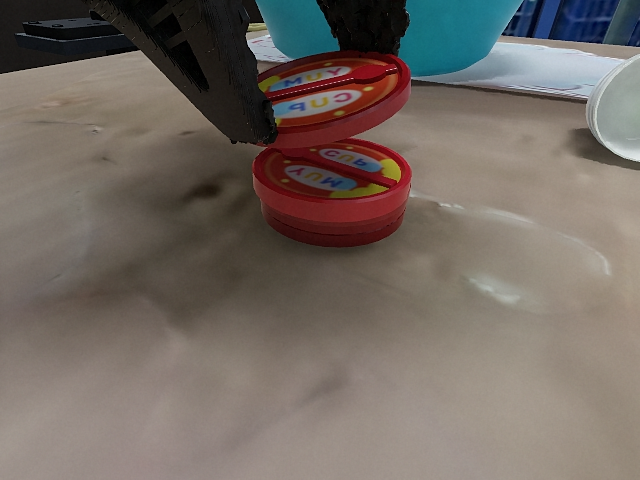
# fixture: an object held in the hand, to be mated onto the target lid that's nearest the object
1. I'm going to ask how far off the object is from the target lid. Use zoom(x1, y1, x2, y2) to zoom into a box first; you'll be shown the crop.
zoom(150, 0, 530, 380)
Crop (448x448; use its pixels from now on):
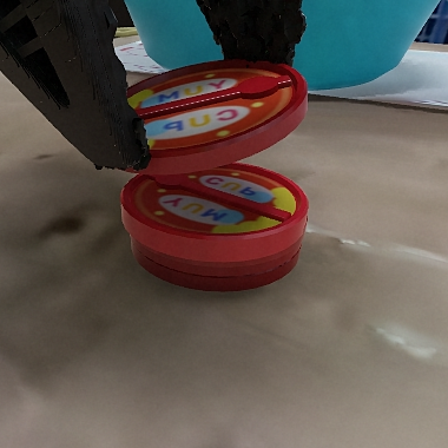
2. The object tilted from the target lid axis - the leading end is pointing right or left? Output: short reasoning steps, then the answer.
Leading end at (198, 117)
10 mm back along its center line: (189, 73)
If it were straight, that would be at (199, 70)
The difference has a component of 9.9 px left
At about 4.56 px/mm, that's 9.9 / 4.56 = 2.2 mm
Its tail end leans asin(2.2 / 10) = 13° that way, so its leading end points right
Answer: Right
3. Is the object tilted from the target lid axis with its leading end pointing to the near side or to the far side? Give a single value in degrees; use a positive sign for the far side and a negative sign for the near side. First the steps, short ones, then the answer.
Leading end at (198, 117)
10 mm back along its center line: (189, 73)
If it were straight, that would be at (199, 70)
The difference has a component of 1.3 px to the near side
At about 0.87 px/mm, that's 1.3 / 0.87 = 1.5 mm
Its tail end leans asin(1.5 / 10) = 9° that way, so its leading end points to the far side
Answer: 9
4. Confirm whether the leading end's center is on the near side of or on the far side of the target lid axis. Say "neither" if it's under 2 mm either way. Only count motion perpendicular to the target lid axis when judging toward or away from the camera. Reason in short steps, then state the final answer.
Leading end at (198, 117), target lid at (214, 191)
Gap along the axis ≈ 20.1 mm
Pushed straight on, it lands at (195, 197)
Its miss has a component of 6.7 px to the near side
Scale that way ≈ 1.57 px/mm
Offset = 6.7 / 1.57 = 4.3 mm
Answer: Near side
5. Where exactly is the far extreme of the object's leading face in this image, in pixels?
(198, 79)
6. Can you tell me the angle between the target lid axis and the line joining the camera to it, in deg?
66
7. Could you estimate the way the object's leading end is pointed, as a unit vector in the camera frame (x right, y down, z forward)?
[0.19, 0.71, 0.67]
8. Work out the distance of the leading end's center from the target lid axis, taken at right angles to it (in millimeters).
6.5
